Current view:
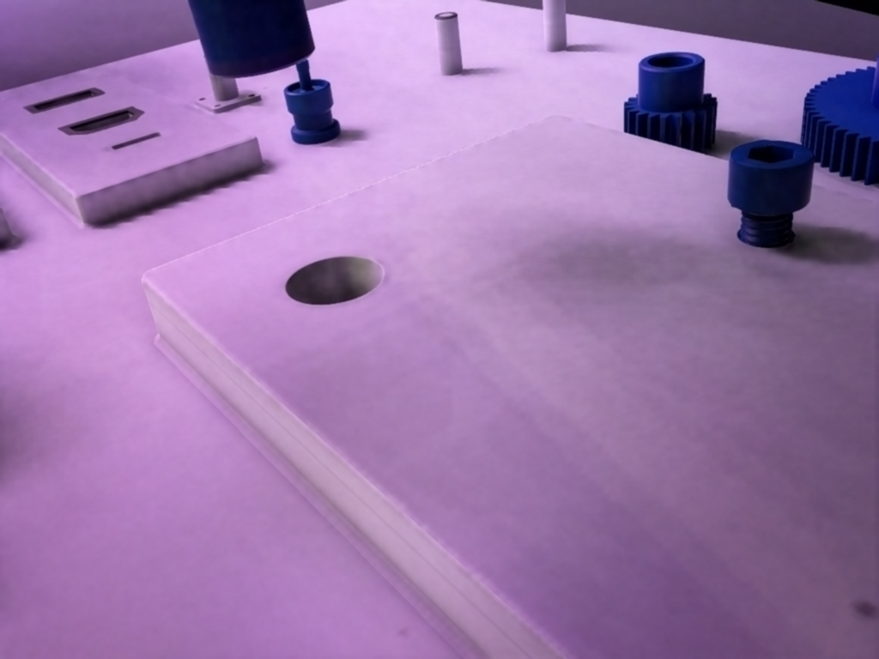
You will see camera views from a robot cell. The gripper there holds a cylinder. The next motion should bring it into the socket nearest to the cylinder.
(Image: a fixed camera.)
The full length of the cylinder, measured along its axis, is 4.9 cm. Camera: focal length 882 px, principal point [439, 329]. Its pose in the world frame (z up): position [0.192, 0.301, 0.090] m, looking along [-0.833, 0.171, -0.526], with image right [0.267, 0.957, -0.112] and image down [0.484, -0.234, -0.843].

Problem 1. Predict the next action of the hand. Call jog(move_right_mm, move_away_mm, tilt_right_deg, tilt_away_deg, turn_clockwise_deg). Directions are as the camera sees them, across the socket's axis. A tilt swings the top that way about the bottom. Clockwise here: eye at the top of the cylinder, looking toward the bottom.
jog(4.1, 1.4, 3, -1, 0)
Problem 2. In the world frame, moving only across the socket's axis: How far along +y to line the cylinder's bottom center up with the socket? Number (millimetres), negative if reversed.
+4.1
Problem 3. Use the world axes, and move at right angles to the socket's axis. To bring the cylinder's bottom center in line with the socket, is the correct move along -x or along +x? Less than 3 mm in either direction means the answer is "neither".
neither
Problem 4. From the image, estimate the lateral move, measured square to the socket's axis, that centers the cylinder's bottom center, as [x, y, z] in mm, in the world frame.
[-1.2, 4.1, 0.0]
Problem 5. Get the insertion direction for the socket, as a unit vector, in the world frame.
[0.00, 0.00, -1.00]
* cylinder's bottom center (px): [263, 61]
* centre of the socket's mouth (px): [334, 278]
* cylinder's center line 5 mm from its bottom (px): [254, 27]
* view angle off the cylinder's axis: 78°
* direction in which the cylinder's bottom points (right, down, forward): [0.17, 0.84, 0.52]
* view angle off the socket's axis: 63°
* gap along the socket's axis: 38.2 mm
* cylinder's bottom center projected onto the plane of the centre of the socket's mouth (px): [312, 287]
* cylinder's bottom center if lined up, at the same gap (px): [290, 55]
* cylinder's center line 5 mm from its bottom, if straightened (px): [255, 27]
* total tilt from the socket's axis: 3°
